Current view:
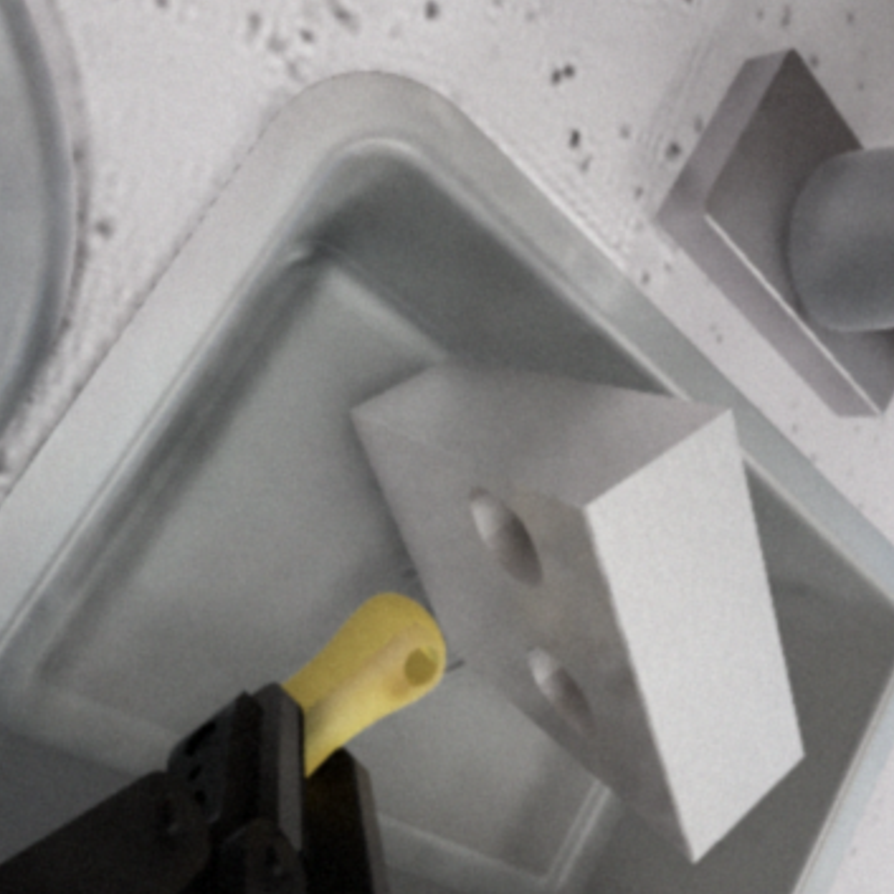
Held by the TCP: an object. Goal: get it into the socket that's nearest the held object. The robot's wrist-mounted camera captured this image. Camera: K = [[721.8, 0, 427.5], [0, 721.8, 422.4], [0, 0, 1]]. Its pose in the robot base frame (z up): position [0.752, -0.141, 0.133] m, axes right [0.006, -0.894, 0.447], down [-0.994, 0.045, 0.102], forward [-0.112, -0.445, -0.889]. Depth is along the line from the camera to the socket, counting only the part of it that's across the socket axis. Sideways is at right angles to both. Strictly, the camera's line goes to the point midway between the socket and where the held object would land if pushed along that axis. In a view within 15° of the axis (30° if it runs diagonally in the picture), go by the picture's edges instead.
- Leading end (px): [430, 616]
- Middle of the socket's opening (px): [504, 537]
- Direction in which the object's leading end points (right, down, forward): [0.77, -0.56, 0.30]
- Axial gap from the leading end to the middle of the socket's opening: 19.6 mm
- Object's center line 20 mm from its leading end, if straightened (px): [351, 670]
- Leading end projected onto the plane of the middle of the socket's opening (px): [501, 568]
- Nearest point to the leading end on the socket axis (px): [429, 587]
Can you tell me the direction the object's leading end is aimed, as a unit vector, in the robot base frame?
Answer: [0.53, -0.85, 0.02]
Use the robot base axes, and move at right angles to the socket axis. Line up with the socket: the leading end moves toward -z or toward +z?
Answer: +z
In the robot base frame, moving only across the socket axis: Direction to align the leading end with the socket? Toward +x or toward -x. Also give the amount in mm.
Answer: 9.8 mm +x
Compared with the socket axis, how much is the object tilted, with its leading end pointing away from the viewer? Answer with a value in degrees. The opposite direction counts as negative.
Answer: -5
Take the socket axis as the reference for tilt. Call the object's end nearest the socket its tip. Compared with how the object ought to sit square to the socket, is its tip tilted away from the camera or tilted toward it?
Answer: Toward it
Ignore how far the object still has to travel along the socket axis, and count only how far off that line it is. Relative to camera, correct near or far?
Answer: Near
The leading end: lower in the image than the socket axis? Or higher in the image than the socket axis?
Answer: Lower
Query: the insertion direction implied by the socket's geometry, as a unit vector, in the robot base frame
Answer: [0.42, -0.91, 0.00]
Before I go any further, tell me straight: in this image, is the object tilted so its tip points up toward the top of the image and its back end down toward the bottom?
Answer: Yes
